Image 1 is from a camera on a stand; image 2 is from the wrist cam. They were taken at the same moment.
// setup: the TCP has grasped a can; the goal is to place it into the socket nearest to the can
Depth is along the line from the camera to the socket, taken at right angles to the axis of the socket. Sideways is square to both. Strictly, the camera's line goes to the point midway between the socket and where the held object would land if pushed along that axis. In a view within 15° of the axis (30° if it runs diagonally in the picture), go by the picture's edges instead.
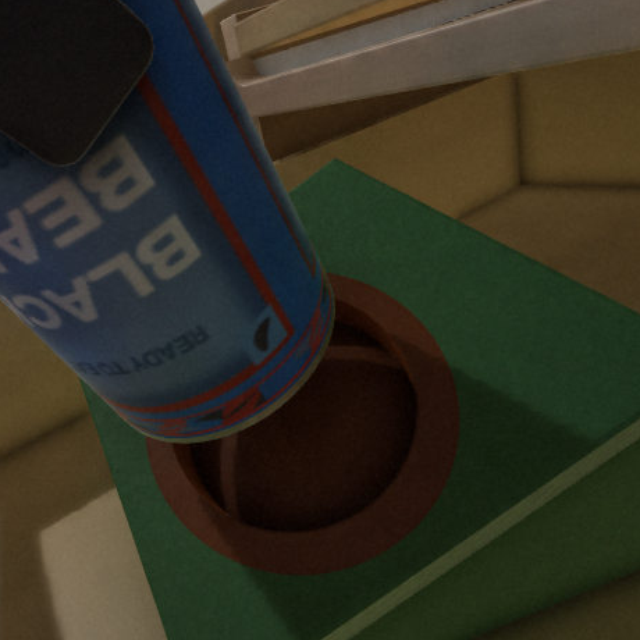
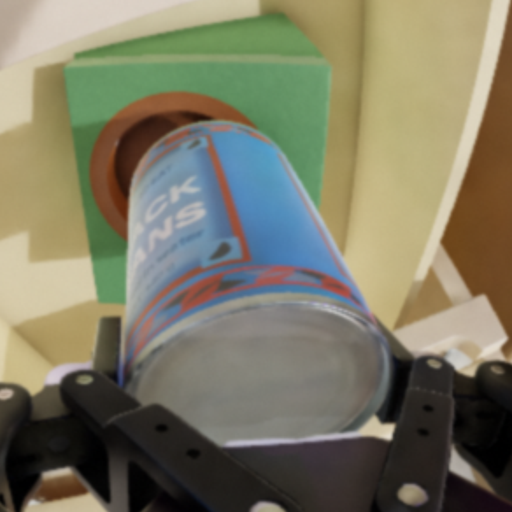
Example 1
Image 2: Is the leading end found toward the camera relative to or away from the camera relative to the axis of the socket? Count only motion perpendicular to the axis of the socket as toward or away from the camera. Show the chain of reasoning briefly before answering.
Image 2: leading end at [213, 198], socket at [181, 183]
Image 1: leading end at [210, 329], socket at [275, 393]
Let g be the gap along the axis, d the offset away from image 2's camera, and s the offset to the right in image 2
s ≈ 15.7 mm
In image 2 it looks 2.9 mm out along the axis: 0.45 g + 0.89 d - 0.06 s = 2.9
In image 1 it looks 25.3 mm out along the axis: 0.48 g - 0.14 d + 0.87 s = 25.3
Solving: g = 22.2 mm, d = -6.9 mm
Answer: toward

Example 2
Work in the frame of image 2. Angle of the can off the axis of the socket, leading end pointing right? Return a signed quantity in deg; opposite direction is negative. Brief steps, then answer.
Leading end at [213, 198]
50 mm back along its center line: [230, 265]
If it were straight, that would be at [205, 262]
The difference has a component of 25.2 px right
At about 2.77 px/mm, that's 25.2 / 2.77 = 9.1 mm
Its rear end leans asin(9.1 / 50) = 10° that way, so its leading end points left
Answer: -10
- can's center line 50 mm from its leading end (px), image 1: [121, 205]
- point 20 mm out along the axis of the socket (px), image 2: [176, 202]
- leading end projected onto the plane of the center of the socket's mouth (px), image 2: [215, 176]
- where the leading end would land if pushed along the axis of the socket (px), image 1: [237, 363]
